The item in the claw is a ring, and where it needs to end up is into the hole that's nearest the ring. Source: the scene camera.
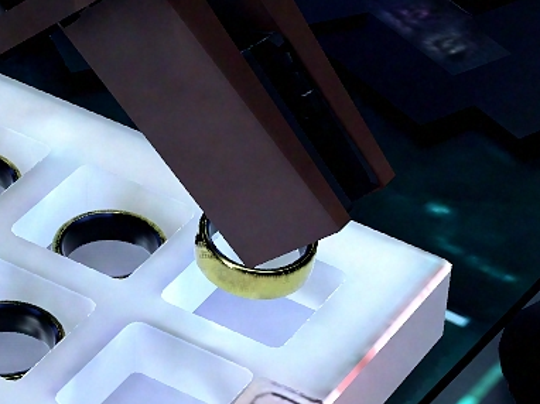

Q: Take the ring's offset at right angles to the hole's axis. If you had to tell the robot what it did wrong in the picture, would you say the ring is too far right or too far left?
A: I'd say it's too far left.

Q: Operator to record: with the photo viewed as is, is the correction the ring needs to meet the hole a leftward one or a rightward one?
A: Rightward

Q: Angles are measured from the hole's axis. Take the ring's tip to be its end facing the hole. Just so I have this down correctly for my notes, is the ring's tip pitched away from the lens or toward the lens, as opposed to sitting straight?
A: Away

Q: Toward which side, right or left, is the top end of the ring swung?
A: right

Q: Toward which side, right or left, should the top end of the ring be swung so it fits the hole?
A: left

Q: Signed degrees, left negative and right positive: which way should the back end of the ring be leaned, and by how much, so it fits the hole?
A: -6°
